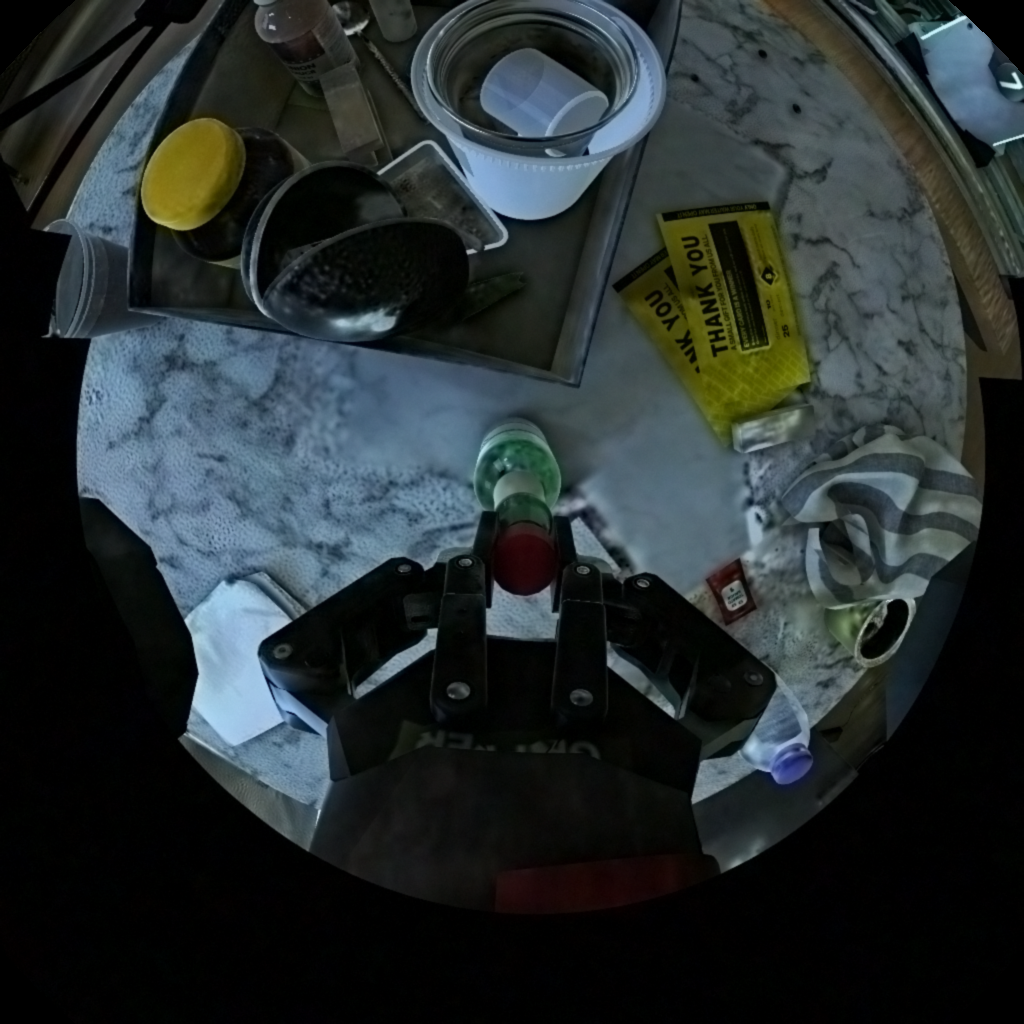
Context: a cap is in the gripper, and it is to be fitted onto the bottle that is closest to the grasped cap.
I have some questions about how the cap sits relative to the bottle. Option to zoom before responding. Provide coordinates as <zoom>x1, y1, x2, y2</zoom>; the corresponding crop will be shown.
<zoom>480, 490, 590, 600</zoom>
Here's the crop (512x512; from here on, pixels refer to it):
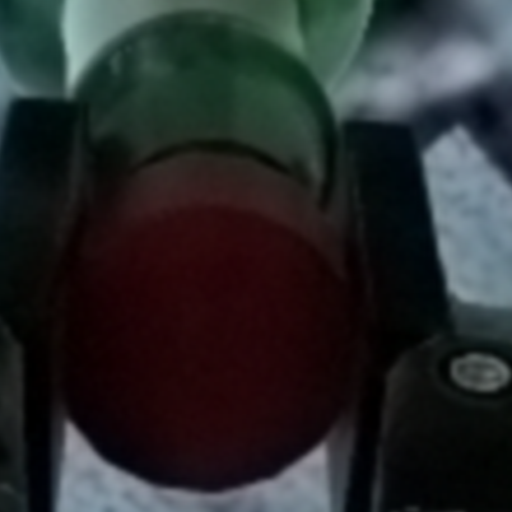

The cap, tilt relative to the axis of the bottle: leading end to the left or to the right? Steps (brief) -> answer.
Leading end at (206, 286)
10 mm back along its center line: (204, 331)
If it were straight, that would be at (211, 339)
The difference has a component of 6.0 px to the left
At about 12.95 px/mm, that's 6.0 / 12.95 = 0.5 mm
Its rear end leans asin(0.5 / 10) = 3° that way, so its leading end points to the right
So: Right

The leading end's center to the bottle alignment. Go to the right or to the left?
Right

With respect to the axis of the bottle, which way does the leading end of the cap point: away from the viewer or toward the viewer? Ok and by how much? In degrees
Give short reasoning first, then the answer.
Leading end at (206, 286)
10 mm back along its center line: (204, 331)
If it were straight, that would be at (211, 339)
The difference has a component of 8.8 px toward the viewer
At about 11.66 px/mm, that's 8.8 / 11.66 = 0.8 mm
Its rear end leans asin(0.8 / 10) = 5° that way, so its leading end points away from the viewer
So: Away, 5°

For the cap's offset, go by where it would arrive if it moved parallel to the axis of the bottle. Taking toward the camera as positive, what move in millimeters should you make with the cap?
3.5 mm

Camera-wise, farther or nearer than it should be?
Farther

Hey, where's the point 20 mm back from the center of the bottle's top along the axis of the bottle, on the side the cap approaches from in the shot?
(220, 346)

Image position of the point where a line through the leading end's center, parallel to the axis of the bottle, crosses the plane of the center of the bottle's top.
(205, 278)
